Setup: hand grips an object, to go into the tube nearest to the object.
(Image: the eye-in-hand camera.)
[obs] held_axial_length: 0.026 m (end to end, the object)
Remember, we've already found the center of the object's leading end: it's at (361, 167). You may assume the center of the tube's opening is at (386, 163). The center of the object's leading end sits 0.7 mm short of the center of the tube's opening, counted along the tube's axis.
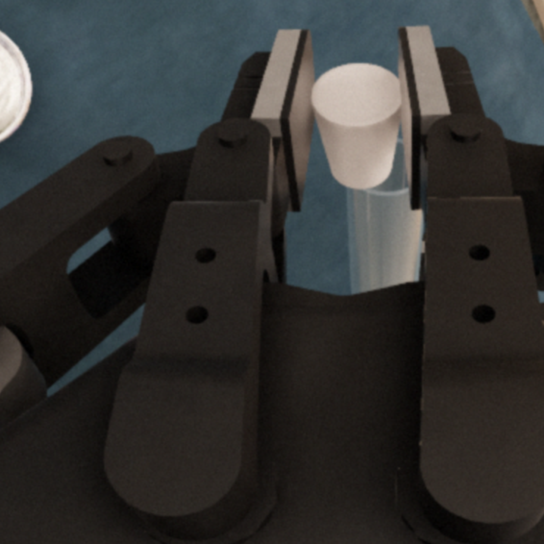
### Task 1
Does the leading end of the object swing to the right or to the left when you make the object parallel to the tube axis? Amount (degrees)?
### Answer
1 degree left
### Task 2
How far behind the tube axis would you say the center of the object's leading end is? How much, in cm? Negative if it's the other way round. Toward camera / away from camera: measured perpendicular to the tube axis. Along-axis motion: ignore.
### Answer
-0.2
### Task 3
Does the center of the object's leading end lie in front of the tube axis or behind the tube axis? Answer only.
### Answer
In front
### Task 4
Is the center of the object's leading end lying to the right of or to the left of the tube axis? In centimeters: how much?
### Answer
0.6 cm left
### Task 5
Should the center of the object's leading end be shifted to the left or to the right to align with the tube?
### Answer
Right
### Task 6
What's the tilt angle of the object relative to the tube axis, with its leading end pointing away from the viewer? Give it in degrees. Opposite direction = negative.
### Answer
5
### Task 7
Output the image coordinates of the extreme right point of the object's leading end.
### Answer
(392, 166)
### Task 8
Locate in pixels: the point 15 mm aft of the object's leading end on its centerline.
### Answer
(359, 126)
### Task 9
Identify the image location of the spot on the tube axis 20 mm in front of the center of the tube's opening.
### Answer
(387, 103)
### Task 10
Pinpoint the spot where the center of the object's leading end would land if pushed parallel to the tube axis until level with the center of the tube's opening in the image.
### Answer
(361, 169)
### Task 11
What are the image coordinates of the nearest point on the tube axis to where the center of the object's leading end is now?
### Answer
(386, 161)
